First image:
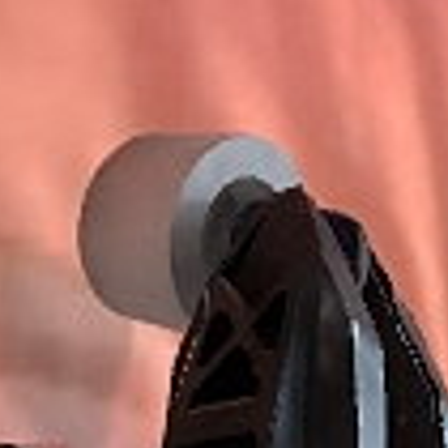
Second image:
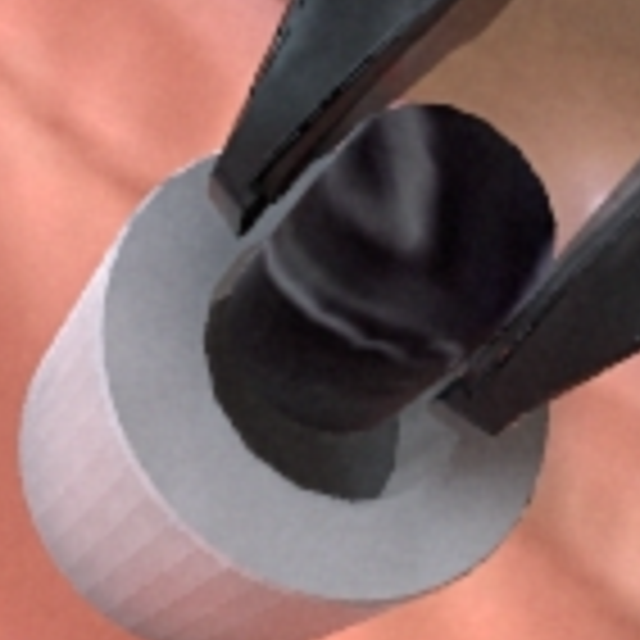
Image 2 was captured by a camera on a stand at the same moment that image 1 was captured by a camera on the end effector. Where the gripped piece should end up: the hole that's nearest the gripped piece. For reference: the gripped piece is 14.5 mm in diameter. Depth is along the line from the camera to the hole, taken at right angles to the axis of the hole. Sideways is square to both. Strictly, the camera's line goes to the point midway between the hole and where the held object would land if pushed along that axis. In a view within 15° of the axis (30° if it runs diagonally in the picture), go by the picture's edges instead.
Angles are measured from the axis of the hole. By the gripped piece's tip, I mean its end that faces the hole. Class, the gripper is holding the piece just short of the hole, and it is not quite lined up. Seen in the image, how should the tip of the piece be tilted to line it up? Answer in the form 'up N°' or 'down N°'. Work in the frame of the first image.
down 3.3°
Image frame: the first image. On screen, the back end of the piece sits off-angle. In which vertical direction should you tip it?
Up
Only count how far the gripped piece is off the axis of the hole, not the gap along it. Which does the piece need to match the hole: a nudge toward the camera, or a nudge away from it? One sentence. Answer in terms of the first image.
It needs a nudge toward the camera.
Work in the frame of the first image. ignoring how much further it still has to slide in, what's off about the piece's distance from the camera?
it's too far
